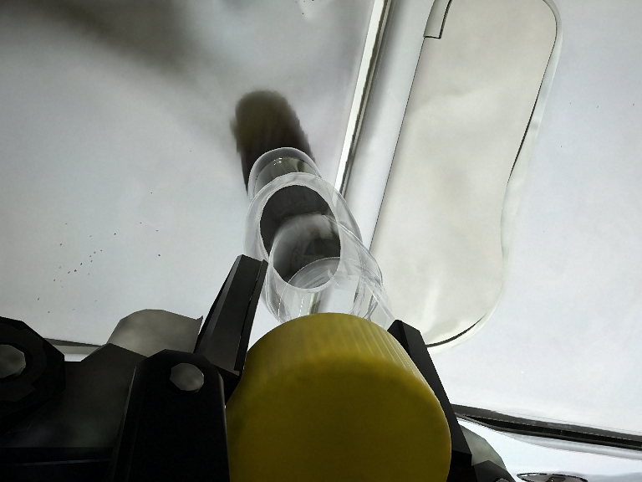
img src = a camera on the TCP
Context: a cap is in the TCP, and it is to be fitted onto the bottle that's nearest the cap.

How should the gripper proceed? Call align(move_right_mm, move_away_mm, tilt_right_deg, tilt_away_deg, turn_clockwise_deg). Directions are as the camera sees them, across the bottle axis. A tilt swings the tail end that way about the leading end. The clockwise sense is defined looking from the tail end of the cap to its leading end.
align(8.6, 4.6, 0, 0, 0)
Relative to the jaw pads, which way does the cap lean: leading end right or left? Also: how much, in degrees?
0.6° right
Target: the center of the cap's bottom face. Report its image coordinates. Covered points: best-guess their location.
[324, 402]
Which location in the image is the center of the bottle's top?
[345, 336]
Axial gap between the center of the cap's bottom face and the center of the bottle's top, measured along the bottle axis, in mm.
30 mm
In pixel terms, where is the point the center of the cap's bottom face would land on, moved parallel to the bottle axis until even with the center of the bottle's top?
[308, 332]
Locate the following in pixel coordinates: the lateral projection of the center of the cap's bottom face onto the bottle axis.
[375, 407]
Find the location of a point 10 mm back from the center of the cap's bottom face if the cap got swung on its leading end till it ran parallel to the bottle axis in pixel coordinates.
[333, 439]
